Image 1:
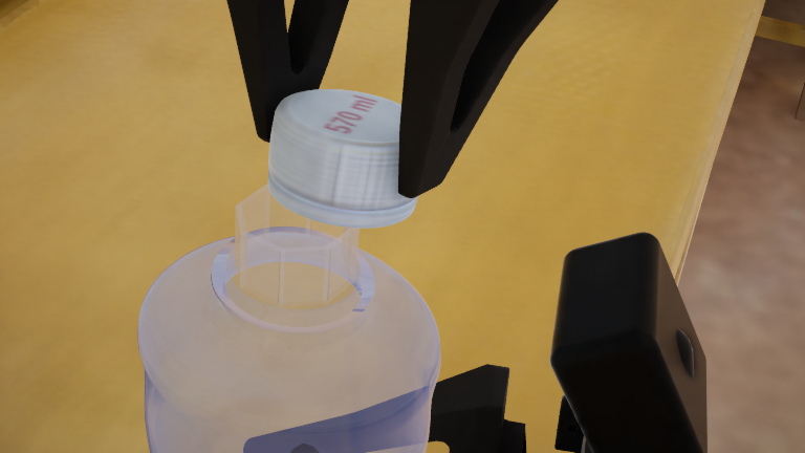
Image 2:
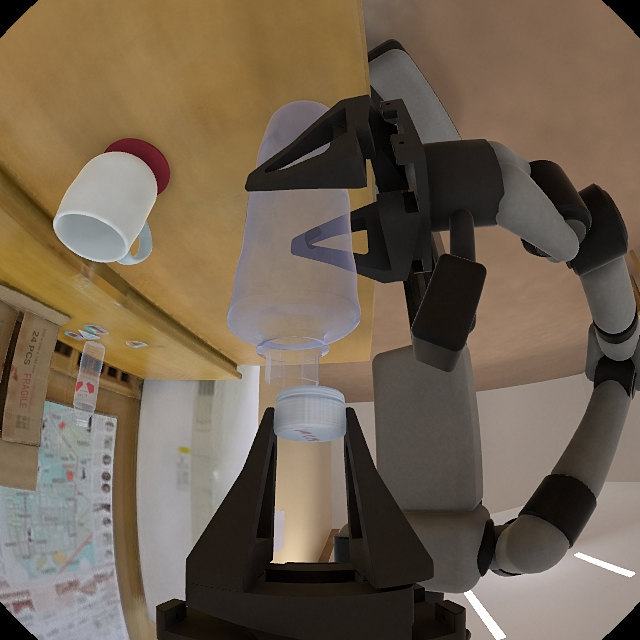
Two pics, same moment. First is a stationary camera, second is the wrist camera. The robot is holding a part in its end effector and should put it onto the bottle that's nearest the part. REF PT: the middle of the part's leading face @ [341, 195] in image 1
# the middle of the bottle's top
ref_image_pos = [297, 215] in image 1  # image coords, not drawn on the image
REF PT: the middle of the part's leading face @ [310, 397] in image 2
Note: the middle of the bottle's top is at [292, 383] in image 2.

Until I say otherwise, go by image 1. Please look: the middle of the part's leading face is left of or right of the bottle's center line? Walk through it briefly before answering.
Leading end at [341, 195], bottle at [297, 215]
Gap along the axis ≈ 7.4 mm
Pushed straight on, it lands at [339, 223]
Its miss has a component of 42.9 px right
Scale that way ≈ 4.6 px/mm
Offset = 42.9 / 4.6 = 9.3 mm
So: Right

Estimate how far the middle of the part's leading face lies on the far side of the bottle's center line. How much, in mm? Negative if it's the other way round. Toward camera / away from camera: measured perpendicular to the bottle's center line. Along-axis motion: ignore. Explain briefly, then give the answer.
Image 1: leading end at [341, 195], bottle at [297, 215]
Image 2: leading end at [310, 397], bottle at [292, 383]
Let g be the gap along the axis, d the offset away from image 1's camera, and s the offset to the right in image 1
s ≈ 9.3 mm
In image 1 it looks 4.8 mm out along the axis: 0.82 g + 0.58 d - 0.01 s = 4.8
In image 2 it looks 6.5 mm out along the axis: 0.98 g - 0.17 d - 0.12 s = 6.5
Solving: g = 7.4 mm, d = -2.0 mm
So: -2.0

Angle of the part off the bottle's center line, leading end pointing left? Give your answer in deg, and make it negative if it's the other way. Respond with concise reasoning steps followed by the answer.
Leading end at [341, 195]
10 mm back along its center line: [348, 152]
If it were straight, that would be at [344, 155]
The difference has a component of 4.6 px right
At about 4.75 px/mm, that's 4.6 / 4.75 = 1.0 mm
Its rear end leans asin(1.0 / 10) = 6° that way, so its leading end points left
So: 6

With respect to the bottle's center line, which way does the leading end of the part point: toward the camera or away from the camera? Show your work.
Leading end at [341, 195]
10 mm back along its center line: [348, 152]
If it were straight, that would be at [344, 155]
The difference has a component of 4.3 px away from the camera
At about 2.55 px/mm, that's 4.3 / 2.55 = 1.7 mm
Its rear end leans asin(1.7 / 10) = 10° that way, so its leading end points toward the camera
So: Toward
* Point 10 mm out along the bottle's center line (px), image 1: [298, 177]
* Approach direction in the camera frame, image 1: [-0.08, 0.81, 0.58]
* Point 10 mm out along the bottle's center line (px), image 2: [291, 403]
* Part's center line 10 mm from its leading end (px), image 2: [310, 417]
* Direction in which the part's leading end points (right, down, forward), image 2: [0.00, -0.81, 0.58]
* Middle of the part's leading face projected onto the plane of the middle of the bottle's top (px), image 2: [310, 382]
